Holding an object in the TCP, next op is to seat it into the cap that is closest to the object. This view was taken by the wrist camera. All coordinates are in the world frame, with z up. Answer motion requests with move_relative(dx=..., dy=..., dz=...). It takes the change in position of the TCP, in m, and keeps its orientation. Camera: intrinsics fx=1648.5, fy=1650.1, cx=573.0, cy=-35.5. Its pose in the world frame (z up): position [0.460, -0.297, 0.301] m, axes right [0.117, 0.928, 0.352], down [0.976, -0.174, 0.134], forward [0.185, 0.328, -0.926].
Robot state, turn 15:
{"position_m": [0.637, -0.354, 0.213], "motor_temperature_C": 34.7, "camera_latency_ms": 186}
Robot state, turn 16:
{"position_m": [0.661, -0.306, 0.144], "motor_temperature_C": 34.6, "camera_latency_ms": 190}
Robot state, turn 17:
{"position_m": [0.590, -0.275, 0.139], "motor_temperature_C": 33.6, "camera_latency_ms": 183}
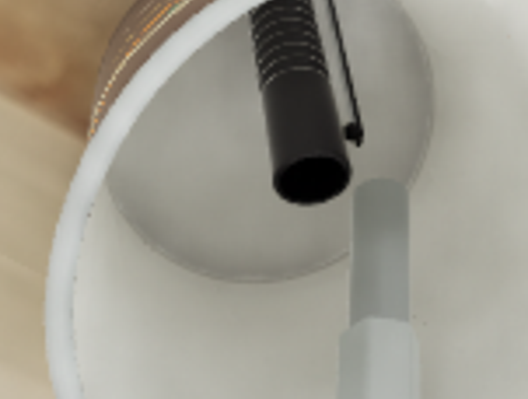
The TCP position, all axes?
[0.590, -0.275, 0.139]
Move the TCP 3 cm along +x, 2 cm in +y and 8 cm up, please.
move_relative(dx=0.030, dy=0.020, dz=0.080)
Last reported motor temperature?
33.6 C
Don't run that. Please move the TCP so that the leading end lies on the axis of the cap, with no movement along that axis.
move_relative(dx=0.000, dy=-0.009, dz=-0.001)
